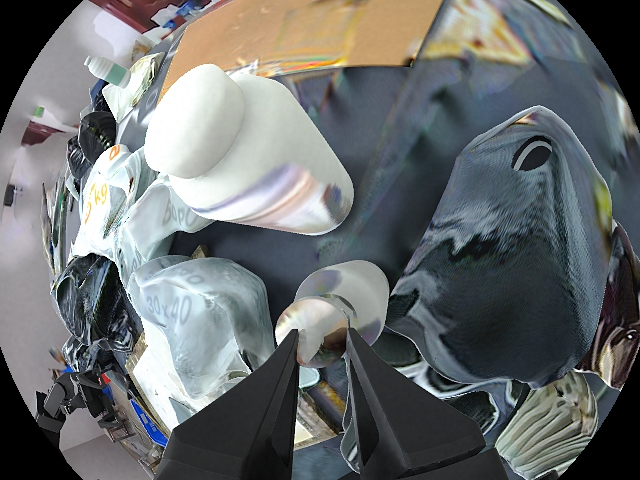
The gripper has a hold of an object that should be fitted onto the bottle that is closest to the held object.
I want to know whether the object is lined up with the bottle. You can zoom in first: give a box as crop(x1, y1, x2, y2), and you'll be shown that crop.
crop(200, 240, 370, 410)
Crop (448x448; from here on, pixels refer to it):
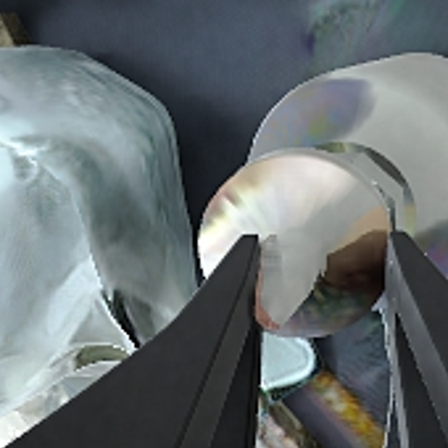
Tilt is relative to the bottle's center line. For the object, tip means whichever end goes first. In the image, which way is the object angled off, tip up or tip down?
Tip down
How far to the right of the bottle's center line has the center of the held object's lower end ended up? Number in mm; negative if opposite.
-3.9
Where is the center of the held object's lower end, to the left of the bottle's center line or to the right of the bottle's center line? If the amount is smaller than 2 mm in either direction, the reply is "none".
Left
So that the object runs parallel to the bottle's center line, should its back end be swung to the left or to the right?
Left
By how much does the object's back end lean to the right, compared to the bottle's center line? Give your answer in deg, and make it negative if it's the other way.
13
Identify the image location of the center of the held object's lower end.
(301, 232)
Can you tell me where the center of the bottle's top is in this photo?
(329, 227)
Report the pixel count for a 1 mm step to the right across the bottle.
4.5
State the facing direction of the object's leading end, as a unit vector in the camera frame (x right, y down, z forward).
[0.09, 0.07, 0.99]
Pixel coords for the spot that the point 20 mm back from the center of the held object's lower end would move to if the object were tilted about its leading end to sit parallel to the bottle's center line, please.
(265, 267)
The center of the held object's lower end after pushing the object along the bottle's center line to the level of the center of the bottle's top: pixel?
(312, 223)
